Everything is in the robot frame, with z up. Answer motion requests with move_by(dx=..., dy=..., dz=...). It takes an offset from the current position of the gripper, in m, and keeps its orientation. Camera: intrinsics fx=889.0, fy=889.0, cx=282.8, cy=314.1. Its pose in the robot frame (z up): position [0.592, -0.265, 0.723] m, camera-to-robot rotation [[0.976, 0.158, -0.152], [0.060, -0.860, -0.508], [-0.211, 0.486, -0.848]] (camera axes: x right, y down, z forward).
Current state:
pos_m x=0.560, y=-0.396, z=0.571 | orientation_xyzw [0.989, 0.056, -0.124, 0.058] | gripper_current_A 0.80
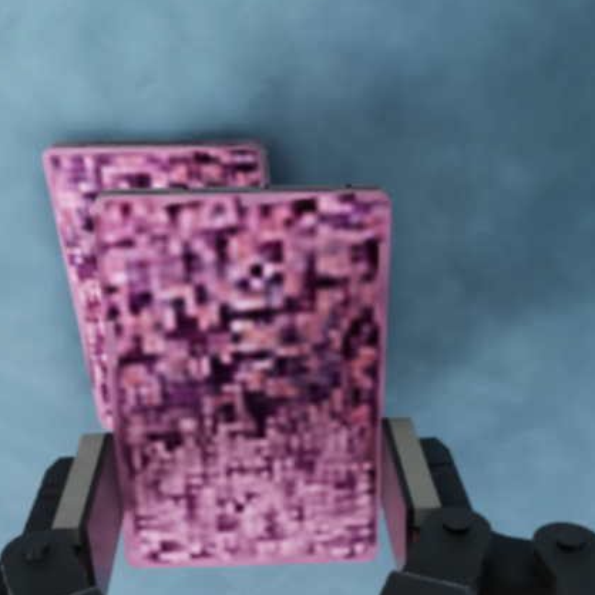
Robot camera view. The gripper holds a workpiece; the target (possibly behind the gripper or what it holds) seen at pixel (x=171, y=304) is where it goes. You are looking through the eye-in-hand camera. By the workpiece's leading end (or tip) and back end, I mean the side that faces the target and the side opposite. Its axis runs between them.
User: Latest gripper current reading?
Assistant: 0.80 A

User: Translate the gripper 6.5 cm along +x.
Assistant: move_by(dx=0.065, dy=0.000, dz=0.000)
